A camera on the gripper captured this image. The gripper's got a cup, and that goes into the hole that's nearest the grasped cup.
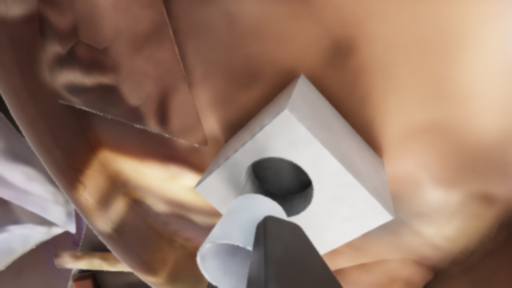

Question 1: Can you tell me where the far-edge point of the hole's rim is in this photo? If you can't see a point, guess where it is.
(267, 215)

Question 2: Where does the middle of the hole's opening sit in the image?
(276, 188)

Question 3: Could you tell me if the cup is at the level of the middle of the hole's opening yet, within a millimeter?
No

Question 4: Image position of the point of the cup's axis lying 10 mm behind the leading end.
(248, 242)

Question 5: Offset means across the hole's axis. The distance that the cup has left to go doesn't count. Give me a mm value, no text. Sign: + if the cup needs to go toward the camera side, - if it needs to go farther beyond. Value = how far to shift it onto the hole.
8

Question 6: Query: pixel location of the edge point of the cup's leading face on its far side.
(252, 235)

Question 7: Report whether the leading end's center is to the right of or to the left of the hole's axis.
Left

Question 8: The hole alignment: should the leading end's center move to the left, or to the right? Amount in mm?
2 mm right

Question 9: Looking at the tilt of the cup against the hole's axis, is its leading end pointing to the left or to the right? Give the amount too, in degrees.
1 deg right

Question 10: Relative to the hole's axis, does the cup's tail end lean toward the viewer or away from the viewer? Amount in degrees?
5 deg away

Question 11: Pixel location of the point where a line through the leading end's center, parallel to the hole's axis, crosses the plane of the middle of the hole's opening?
(262, 205)

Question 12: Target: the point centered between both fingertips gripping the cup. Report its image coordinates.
(255, 246)

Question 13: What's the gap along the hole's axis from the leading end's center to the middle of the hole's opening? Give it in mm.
5 mm
